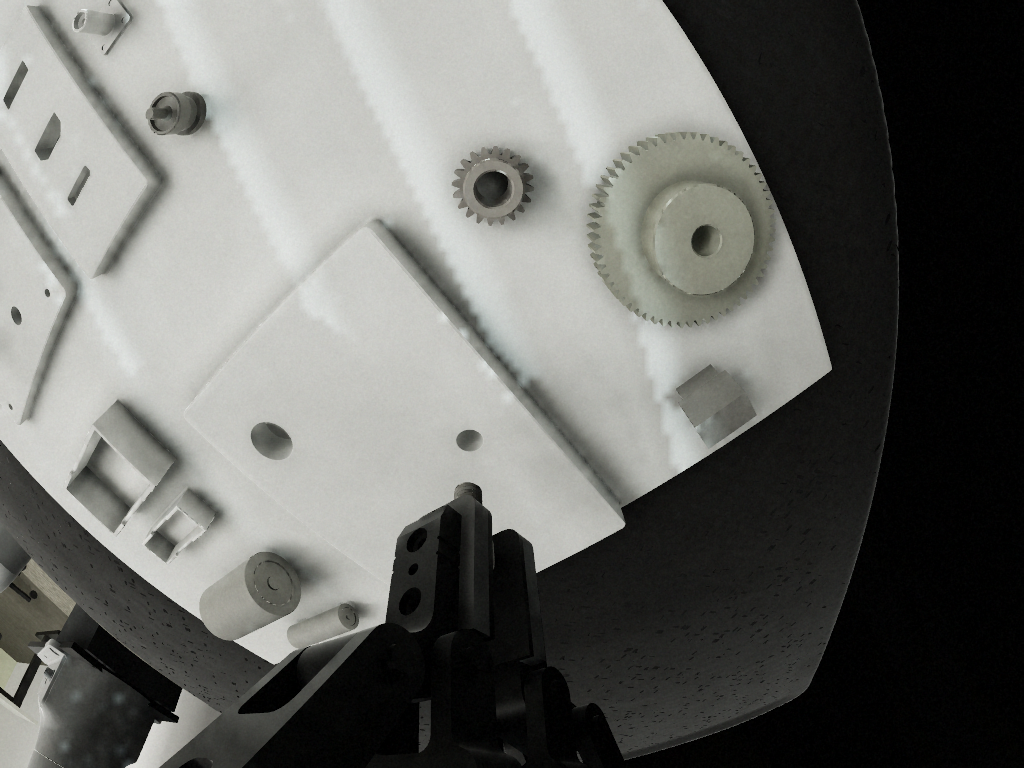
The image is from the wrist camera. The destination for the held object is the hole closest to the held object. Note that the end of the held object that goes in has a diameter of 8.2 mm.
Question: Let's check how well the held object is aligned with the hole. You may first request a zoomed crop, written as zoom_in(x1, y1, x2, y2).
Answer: zoom_in(410, 420, 510, 520)
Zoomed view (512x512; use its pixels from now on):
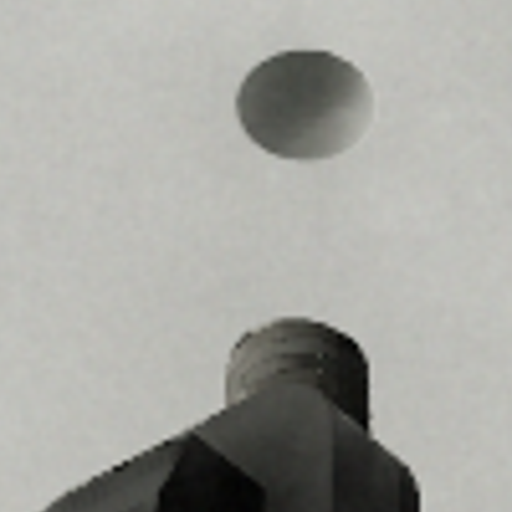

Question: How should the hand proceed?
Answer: It's lined up and straight, so push it straight in.

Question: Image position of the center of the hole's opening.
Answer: (306, 107)

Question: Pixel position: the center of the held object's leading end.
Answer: (297, 364)

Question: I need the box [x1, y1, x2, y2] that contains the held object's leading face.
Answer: [225, 312, 368, 415]

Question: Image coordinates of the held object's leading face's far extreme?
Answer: (296, 415)

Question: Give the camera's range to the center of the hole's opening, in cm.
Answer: 15.9 cm

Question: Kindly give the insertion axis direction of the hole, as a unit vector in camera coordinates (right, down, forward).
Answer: [-0.06, -0.48, 0.87]

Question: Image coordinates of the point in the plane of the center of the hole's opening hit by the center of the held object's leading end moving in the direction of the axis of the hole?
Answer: (302, 107)
